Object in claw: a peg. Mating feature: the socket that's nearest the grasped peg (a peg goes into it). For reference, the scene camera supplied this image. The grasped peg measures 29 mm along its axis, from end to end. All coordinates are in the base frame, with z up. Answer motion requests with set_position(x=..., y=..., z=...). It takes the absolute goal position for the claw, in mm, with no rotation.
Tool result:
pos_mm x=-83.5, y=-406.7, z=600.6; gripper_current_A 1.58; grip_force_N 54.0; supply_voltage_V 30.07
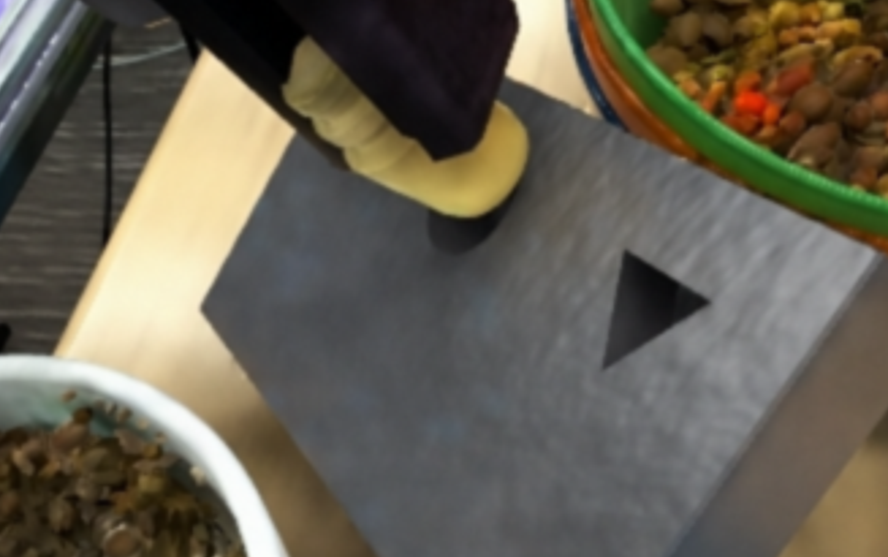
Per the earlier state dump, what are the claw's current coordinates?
x=-83.5, y=-406.7, z=600.6
